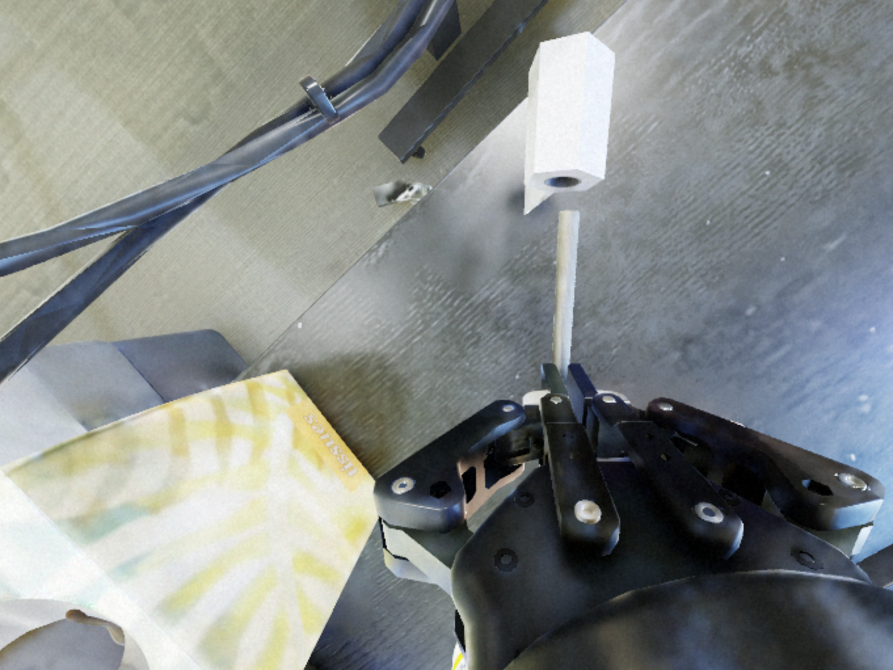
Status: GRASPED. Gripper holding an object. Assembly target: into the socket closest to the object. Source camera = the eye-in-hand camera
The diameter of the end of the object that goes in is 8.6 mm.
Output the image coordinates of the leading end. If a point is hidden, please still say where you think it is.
[569, 211]
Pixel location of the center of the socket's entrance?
[562, 182]
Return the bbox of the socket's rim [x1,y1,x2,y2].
[546, 177, 578, 186]
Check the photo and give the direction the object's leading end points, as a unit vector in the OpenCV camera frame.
[-0.01, -0.94, -0.35]
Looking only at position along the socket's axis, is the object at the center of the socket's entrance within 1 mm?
no
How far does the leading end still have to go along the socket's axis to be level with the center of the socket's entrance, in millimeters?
10.2 mm
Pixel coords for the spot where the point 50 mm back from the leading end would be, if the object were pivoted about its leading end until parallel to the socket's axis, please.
[561, 327]
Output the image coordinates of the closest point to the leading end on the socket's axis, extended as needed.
[560, 208]
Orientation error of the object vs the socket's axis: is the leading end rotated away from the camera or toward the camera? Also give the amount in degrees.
toward, 9°
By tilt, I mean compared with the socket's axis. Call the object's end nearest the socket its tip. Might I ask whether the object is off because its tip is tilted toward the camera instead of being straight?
Yes
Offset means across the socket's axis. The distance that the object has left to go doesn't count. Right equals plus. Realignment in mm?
-3.6 mm
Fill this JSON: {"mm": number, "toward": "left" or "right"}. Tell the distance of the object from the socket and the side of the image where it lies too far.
{"mm": 3.6, "toward": "right"}
